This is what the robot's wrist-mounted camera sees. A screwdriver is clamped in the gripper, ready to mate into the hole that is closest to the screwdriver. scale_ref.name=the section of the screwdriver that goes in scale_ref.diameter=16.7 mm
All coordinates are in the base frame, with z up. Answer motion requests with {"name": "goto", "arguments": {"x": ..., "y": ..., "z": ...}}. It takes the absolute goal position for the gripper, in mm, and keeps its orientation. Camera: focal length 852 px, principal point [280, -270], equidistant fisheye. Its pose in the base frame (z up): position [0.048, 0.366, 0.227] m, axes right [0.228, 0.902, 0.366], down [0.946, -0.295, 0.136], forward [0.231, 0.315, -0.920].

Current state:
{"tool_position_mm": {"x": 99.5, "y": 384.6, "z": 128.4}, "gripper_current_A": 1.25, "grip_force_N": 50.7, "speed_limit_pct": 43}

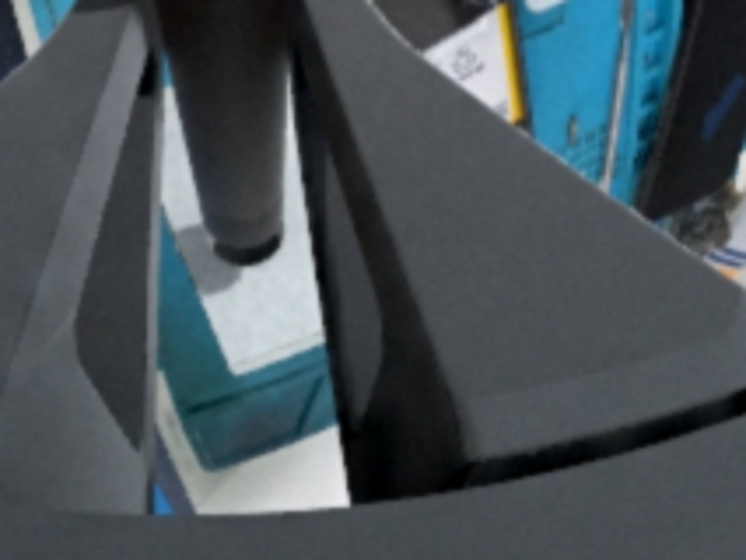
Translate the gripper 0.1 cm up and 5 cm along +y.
{"name": "goto", "arguments": {"x": 99.5, "y": 434.6, "z": 129.4}}
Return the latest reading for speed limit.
43%
